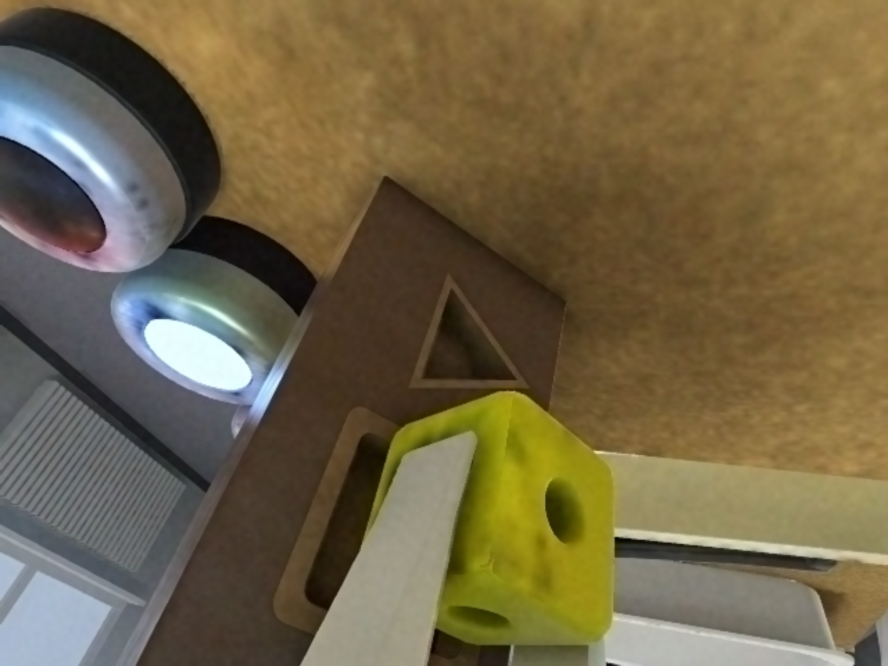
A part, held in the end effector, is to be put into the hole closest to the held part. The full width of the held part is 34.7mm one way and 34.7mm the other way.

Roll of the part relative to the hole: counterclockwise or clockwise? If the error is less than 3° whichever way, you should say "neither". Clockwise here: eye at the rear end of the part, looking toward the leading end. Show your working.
Across its leading end, its midline runs from (411, 618) to (445, 462)
Matched to the hole, that would run from (409, 618) to (446, 463)
So it's rolled about 1° counterclockwise
Answer: neither

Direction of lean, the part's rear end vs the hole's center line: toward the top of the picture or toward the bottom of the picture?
down

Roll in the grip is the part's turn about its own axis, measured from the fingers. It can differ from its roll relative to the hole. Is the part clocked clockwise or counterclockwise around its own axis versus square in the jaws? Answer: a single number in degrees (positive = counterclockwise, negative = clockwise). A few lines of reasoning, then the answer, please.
Across its leading end, its midline runs from (411, 618) to (445, 462)
Square in the fingers, that would run from (409, 617) to (447, 463)
So it's rolled about 2° counterclockwise
Answer: 2

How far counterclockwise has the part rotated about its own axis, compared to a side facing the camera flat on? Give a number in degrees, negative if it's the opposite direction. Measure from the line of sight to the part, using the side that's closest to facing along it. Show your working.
Across its leading end, its midline runs from (411, 618) to (445, 462)
Square to the camera, that would run from (442, 621) to (418, 453)
So it's rolled about 29° clockwise
Answer: -29

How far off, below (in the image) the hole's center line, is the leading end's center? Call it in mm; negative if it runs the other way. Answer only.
-0.2

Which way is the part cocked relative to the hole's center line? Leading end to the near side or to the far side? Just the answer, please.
near side

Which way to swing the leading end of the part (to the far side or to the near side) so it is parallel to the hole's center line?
far side

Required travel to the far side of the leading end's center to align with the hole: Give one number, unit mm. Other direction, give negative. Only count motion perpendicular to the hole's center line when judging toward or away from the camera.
-0.3
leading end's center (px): (429, 533)
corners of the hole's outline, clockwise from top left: (364, 428), (493, 496), (458, 664), (299, 598)
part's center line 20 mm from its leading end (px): (501, 521)
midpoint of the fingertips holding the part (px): (505, 488)
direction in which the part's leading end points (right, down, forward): [-0.70, 0.33, 0.63]
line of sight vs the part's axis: 44°
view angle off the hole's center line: 31°
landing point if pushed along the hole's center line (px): (410, 539)
